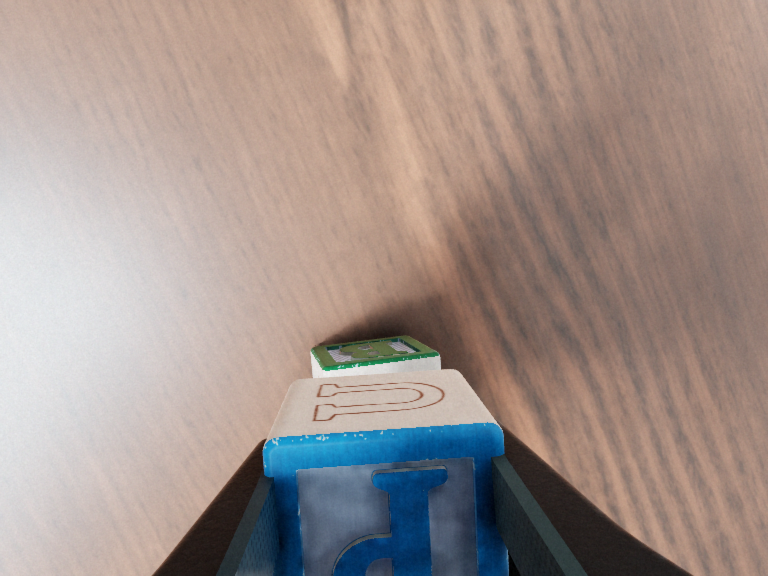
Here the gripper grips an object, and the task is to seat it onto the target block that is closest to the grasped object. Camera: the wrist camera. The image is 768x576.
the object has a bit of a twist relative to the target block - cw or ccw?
cw

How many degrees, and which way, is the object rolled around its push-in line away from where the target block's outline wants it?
2° clockwise.

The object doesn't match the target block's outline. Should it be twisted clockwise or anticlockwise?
anticlockwise

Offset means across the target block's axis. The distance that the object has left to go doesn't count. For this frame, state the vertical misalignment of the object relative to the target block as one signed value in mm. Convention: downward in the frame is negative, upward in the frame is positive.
+6.0 mm

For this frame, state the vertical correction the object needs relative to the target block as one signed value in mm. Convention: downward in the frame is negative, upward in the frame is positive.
-6.0 mm

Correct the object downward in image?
Yes

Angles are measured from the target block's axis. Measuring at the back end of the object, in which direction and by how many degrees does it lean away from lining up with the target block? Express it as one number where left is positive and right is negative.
+11°

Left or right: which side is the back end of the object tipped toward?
Left

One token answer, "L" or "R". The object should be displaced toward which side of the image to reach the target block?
R
